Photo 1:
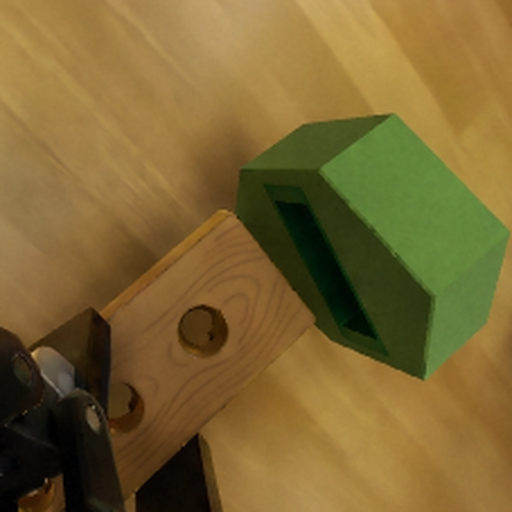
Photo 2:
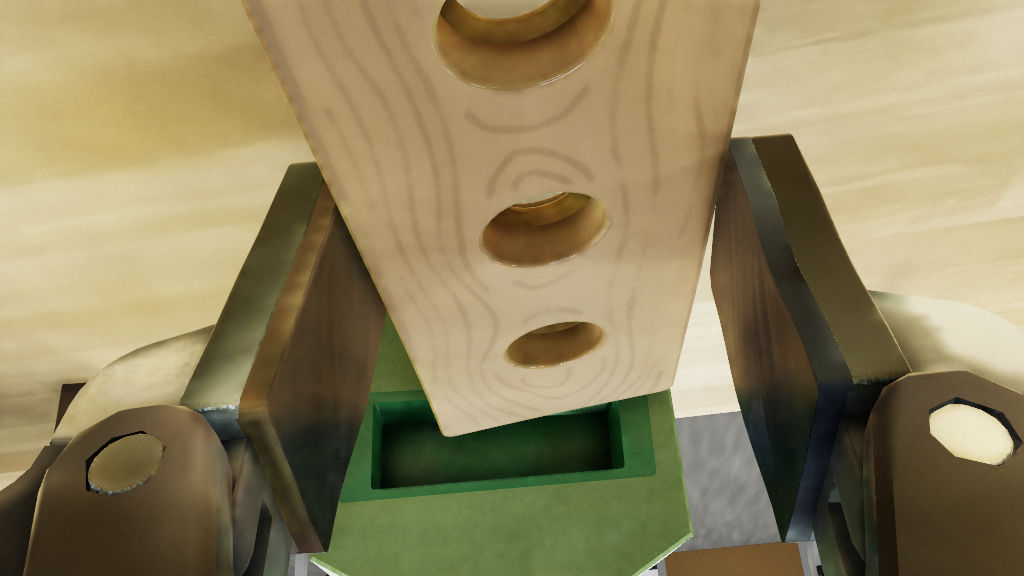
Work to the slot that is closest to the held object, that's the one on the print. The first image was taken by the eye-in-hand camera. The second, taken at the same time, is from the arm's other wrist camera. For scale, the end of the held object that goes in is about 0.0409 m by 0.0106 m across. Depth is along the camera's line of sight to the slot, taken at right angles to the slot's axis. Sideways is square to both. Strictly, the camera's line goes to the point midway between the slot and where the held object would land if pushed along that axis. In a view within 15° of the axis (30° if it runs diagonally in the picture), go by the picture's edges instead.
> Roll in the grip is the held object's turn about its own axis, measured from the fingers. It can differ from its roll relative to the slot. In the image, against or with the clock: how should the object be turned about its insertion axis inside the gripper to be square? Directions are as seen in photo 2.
with the clock

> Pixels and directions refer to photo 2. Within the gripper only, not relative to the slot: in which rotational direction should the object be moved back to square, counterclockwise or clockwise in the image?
Clockwise

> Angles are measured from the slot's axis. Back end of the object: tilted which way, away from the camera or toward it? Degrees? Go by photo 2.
Away from the camera, 2°

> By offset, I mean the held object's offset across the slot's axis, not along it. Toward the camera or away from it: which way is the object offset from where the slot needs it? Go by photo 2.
Away

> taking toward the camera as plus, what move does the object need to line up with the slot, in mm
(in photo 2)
+6.7 mm

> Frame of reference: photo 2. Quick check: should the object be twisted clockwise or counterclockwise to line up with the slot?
clockwise

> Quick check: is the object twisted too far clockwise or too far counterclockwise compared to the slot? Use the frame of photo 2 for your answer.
counterclockwise

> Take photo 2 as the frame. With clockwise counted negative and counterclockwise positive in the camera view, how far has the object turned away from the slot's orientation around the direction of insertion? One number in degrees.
+6°

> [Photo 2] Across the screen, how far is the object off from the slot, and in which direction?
9.1 mm to the right

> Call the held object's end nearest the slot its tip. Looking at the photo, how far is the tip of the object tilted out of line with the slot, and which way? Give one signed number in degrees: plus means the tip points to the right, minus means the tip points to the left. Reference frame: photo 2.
7°
